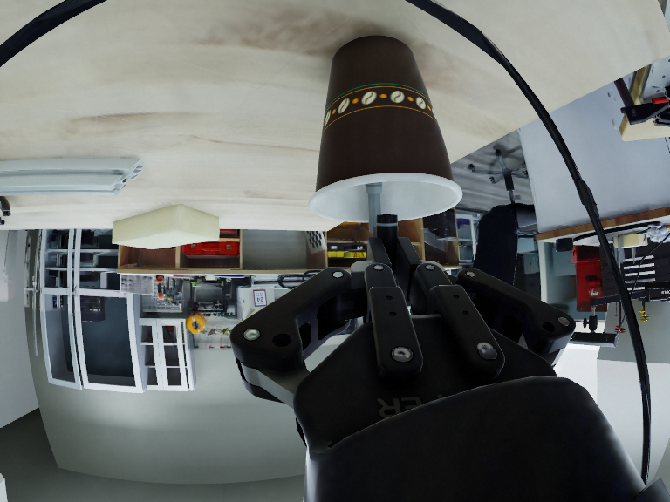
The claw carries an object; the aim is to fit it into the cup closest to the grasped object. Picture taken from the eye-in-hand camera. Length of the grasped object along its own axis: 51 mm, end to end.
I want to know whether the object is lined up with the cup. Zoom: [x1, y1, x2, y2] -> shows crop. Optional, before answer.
[160, 40, 460, 340]
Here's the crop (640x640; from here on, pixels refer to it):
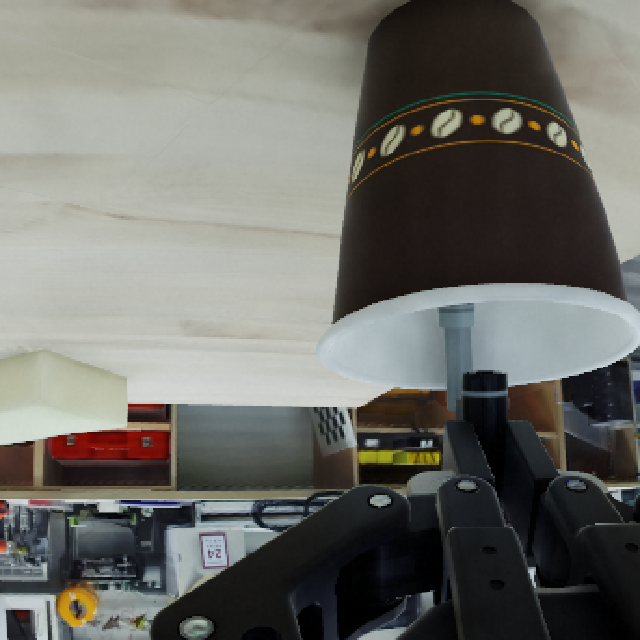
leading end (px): (484, 372)
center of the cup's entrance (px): (482, 354)
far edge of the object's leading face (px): (484, 370)
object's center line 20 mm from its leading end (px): (484, 443)
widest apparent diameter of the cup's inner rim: 306 px
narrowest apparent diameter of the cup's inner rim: 83 px
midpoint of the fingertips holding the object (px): (485, 453)
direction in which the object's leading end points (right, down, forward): [-0.03, -0.98, -0.20]
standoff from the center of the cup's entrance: 4 mm
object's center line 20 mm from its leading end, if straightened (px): (489, 444)
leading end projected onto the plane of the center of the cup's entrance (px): (483, 358)

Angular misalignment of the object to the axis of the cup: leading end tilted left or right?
right

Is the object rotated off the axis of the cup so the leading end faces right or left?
right

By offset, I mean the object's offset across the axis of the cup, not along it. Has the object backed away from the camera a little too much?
Yes

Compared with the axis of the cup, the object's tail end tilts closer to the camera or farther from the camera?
farther
